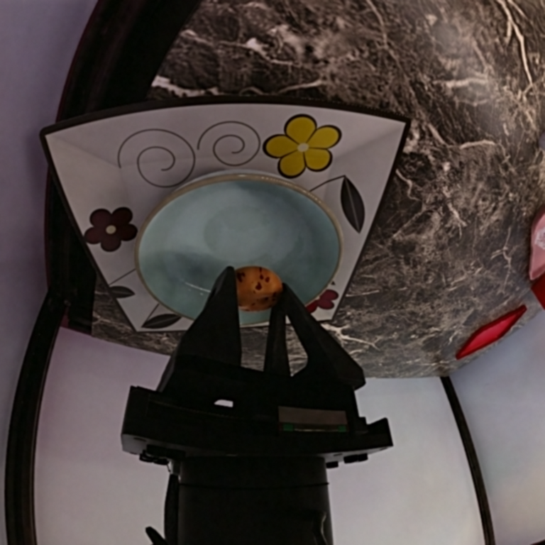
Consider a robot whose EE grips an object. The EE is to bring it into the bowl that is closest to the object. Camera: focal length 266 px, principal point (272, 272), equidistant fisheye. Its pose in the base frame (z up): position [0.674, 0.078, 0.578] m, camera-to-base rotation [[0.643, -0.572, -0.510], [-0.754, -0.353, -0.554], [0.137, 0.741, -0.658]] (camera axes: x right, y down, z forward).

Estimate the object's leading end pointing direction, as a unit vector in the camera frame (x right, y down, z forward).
[-0.04, -0.68, 0.73]
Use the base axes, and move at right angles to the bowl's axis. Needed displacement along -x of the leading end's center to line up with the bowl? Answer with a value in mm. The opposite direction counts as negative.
-4
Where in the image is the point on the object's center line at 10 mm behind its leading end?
(252, 298)
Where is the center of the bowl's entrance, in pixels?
(240, 272)
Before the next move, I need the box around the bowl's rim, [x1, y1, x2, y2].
[138, 180, 339, 325]
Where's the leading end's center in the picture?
(252, 286)
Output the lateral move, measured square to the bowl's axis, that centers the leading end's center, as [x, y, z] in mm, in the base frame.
[4.3, 12.0, 0.0]
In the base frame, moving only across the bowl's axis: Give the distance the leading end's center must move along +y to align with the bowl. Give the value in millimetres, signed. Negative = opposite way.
12
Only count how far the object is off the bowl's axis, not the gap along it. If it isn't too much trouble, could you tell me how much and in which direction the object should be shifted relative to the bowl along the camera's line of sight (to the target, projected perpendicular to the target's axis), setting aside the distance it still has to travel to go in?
11 mm toward the camera
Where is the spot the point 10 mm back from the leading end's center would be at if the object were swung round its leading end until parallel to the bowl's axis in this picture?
(254, 299)
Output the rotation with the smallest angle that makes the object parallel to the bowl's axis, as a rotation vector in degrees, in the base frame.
[7, 0, 0]
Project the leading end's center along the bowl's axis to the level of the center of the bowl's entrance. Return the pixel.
(252, 283)
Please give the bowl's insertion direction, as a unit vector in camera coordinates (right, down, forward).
[-0.14, -0.74, 0.66]
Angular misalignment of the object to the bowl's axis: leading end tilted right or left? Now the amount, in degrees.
right, 6 deg
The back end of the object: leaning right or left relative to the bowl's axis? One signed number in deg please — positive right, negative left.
-6
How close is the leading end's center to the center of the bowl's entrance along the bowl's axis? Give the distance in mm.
2 mm
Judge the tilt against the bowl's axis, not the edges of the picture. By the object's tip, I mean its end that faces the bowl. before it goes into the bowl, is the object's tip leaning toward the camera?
no
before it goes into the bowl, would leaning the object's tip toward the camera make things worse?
no
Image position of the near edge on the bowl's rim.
(230, 181)
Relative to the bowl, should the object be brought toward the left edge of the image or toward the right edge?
It should be brought toward the left edge.
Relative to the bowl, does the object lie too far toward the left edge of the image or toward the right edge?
It lies too far toward the right edge.
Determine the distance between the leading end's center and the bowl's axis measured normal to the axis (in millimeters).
13 mm
